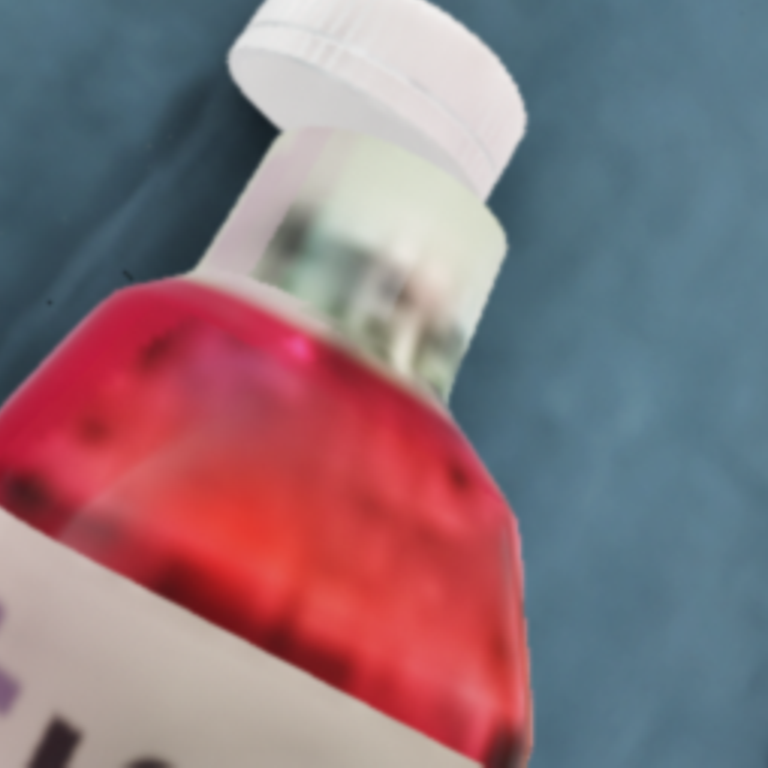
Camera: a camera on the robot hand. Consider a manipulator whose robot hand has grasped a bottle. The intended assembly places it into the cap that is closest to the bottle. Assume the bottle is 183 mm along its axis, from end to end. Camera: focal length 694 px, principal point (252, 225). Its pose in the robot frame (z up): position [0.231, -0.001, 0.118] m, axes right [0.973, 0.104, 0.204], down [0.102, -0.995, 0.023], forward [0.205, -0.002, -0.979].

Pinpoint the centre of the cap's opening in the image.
(349, 136)
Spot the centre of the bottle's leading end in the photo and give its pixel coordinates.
(383, 202)
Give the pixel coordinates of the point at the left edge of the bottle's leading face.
(273, 144)
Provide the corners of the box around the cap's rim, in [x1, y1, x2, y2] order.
[240, 55, 466, 209]
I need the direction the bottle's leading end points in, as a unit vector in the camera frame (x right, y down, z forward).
[0.48, -0.83, 0.27]
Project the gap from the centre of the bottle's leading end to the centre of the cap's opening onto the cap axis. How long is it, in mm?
5.4 mm
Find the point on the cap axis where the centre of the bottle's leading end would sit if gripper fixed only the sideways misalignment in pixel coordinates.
(328, 169)
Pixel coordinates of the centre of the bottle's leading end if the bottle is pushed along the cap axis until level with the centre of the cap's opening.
(405, 169)
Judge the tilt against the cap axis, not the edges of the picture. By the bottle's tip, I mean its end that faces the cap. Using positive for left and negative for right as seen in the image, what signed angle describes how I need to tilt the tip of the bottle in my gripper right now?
-4°
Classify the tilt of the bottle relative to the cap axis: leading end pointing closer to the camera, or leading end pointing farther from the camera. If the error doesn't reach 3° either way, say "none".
farther
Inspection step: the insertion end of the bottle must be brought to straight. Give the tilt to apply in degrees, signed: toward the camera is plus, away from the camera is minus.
10°
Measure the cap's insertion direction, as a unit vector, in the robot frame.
[0.47, 0.89, 0.00]
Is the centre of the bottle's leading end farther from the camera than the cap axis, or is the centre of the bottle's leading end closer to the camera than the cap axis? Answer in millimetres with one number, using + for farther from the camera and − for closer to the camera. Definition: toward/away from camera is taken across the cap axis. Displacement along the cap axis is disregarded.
-0.8
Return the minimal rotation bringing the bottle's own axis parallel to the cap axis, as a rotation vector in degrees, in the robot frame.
[10, -5, -1]
